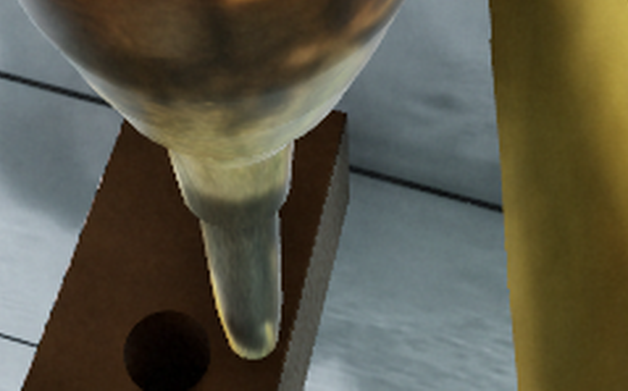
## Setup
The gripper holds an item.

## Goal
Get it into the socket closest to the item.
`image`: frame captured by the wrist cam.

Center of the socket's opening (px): (167, 352)
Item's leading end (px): (253, 339)
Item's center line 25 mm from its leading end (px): (235, 208)
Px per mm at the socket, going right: 8.8
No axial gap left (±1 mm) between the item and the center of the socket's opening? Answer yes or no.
Yes
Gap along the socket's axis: 0.001 m
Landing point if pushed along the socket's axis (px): (254, 342)
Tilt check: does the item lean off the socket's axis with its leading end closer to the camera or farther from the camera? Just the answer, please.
Closer
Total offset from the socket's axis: 0.010 m
